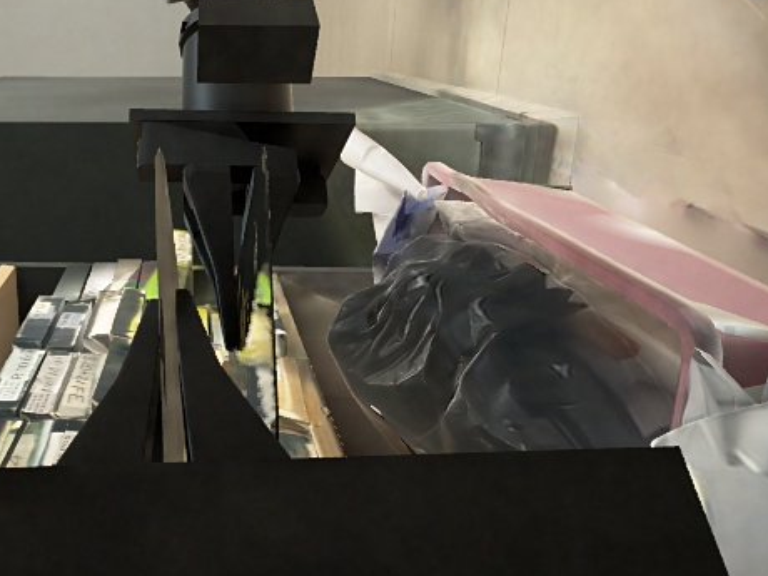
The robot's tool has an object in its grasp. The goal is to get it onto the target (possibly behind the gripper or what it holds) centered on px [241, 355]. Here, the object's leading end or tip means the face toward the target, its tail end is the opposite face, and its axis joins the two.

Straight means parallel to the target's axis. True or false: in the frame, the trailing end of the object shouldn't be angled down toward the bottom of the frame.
True

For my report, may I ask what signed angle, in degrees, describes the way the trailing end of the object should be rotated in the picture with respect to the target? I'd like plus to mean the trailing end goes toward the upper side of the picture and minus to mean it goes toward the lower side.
+3°

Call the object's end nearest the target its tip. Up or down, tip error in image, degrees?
Up 3°

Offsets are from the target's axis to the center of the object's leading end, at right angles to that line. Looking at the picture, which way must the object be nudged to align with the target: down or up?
Down
